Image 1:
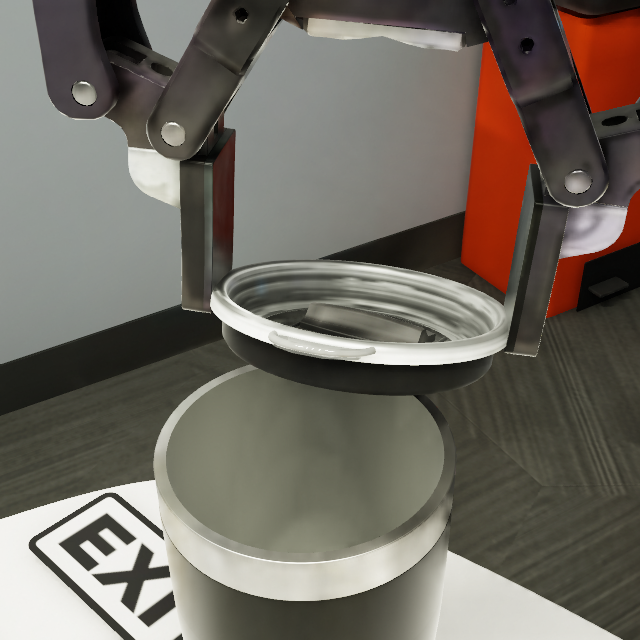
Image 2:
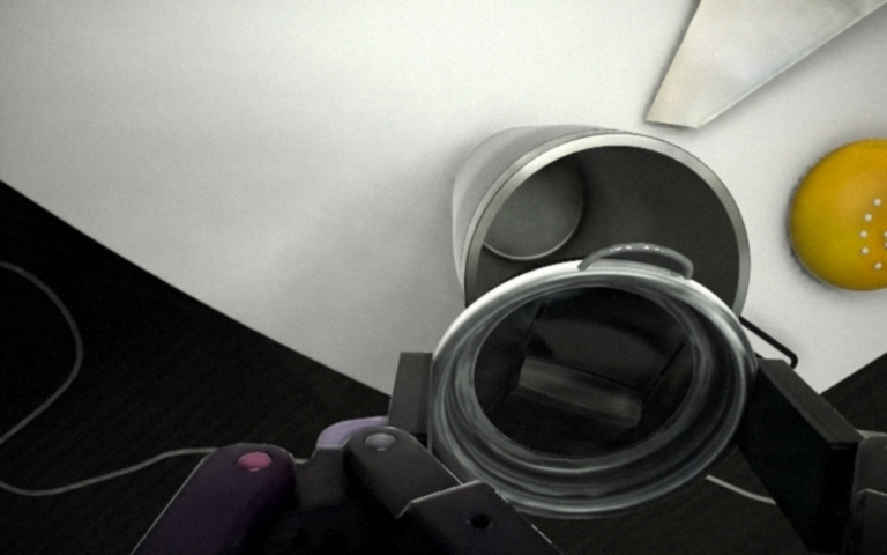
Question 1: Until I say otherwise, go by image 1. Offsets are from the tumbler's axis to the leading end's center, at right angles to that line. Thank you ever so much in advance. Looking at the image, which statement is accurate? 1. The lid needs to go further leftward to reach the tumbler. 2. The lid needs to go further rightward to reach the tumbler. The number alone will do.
1
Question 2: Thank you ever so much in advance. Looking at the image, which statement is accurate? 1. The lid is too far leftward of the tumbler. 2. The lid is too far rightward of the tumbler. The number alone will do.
2
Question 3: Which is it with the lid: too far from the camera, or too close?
Too far from the camera, 16 mm.
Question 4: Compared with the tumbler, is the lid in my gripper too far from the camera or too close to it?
It's too far from the camera.
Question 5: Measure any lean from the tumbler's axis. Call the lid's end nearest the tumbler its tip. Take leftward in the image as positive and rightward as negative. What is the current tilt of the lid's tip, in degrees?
6°
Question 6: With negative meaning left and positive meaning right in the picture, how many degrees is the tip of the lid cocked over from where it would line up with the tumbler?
-6°
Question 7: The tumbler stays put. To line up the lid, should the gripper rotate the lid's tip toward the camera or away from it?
Rotate the tip 18° away from the camera.
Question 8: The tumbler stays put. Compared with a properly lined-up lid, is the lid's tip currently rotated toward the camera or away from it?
The tip is rotated 18° toward the camera.
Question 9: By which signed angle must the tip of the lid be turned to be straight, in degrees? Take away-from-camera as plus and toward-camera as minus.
+18°
